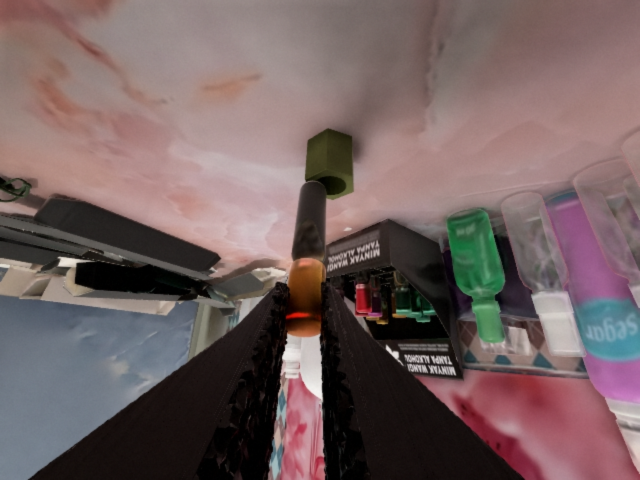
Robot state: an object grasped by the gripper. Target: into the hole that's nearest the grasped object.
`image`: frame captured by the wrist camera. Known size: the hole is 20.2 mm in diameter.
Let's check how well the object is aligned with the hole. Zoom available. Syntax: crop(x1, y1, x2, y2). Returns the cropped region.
crop(240, 140, 380, 280)
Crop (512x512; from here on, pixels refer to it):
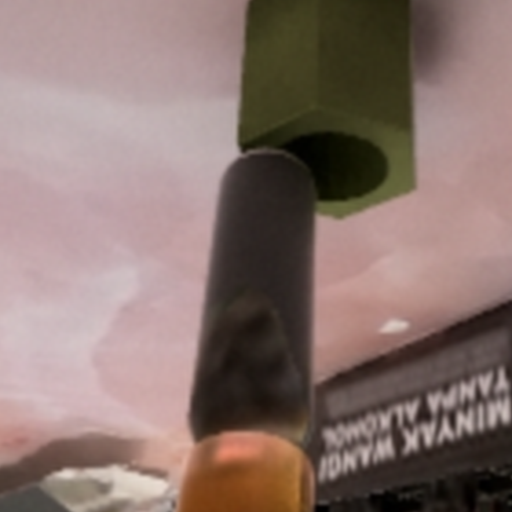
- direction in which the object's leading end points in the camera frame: [0.03, -0.73, 0.68]

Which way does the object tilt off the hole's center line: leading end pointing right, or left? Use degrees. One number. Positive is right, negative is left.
0

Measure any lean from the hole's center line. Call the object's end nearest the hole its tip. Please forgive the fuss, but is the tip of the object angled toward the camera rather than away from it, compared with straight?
No

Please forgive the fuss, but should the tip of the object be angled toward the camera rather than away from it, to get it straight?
Yes
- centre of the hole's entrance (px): [329, 168]

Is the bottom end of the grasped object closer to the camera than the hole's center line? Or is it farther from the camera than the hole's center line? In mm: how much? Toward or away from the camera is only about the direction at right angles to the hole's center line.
0.7 mm closer

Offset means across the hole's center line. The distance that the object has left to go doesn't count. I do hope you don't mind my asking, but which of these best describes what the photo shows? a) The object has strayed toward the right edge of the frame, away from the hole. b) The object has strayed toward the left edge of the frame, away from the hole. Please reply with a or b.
b
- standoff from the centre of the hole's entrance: 4.8 mm
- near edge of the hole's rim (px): [332, 131]
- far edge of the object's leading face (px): [267, 226]
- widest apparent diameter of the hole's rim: 121 px
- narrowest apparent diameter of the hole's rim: 70 px
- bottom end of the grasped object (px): [267, 188]
